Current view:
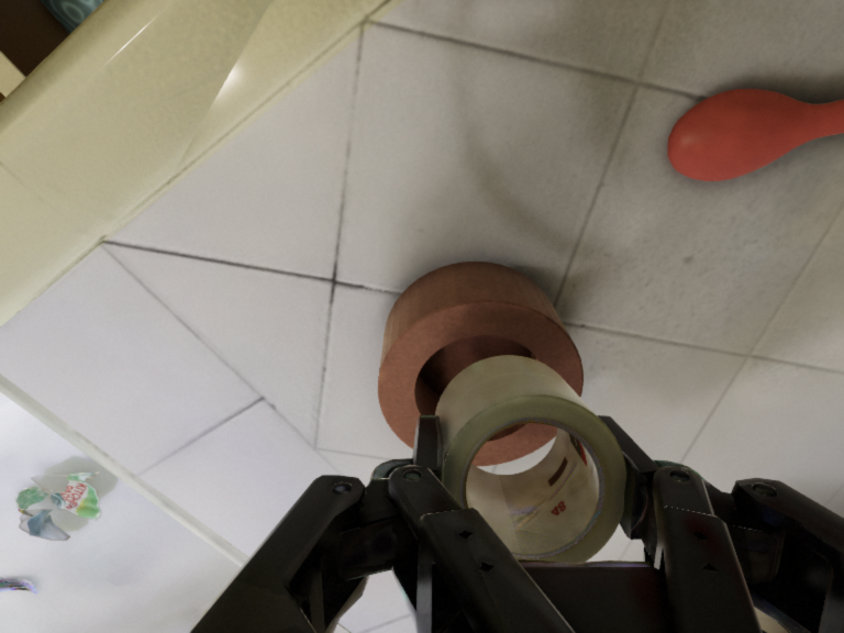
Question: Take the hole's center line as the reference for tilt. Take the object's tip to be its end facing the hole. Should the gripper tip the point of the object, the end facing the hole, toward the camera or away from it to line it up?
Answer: Toward the camera
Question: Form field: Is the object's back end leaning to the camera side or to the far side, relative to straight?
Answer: The back end leans 20° to the camera side.
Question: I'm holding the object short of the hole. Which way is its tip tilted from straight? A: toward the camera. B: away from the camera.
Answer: B
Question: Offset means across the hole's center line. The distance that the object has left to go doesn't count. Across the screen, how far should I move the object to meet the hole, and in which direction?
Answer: 7.5 mm to the left
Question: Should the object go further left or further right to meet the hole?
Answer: left
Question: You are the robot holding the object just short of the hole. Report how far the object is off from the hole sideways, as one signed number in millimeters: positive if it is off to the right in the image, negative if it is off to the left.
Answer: +7.5 mm
